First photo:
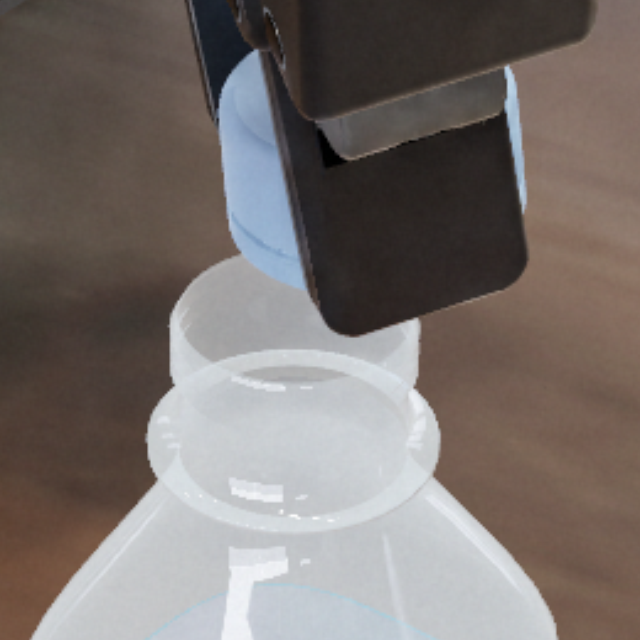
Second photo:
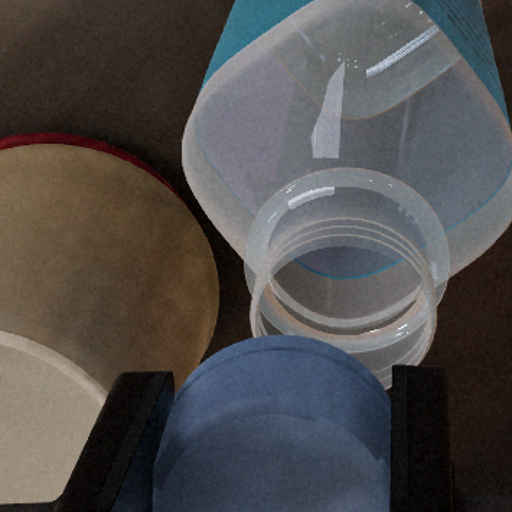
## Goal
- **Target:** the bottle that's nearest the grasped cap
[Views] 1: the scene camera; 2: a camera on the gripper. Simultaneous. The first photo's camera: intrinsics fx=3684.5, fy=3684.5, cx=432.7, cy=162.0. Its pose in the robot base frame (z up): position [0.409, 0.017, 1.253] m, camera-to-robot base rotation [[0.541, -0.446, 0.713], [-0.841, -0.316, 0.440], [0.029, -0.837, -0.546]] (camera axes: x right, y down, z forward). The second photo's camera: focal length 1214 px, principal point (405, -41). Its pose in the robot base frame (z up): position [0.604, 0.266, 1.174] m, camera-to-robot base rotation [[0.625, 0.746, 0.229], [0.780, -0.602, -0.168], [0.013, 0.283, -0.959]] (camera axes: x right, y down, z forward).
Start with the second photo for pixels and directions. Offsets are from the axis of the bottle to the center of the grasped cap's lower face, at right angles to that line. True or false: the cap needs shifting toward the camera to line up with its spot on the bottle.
True
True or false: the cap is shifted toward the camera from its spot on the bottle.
False
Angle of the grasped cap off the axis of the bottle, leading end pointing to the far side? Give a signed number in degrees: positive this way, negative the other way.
6
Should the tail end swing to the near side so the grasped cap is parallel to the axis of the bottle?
No
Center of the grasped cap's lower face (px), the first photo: (377, 211)
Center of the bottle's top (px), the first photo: (294, 317)
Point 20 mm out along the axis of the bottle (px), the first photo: (296, 162)
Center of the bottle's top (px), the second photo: (343, 321)
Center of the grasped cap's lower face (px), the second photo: (283, 441)
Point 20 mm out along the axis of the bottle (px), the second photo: (337, 410)
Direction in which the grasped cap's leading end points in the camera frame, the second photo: [-0.02, -0.19, 0.98]
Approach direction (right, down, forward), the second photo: [-0.01, -0.28, 0.96]
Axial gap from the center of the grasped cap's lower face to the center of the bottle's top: 17.4 mm
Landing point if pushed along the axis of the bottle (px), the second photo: (293, 361)
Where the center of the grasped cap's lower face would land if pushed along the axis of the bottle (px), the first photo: (374, 346)
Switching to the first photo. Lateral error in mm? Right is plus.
8.5 mm
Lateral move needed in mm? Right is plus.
-8.5 mm
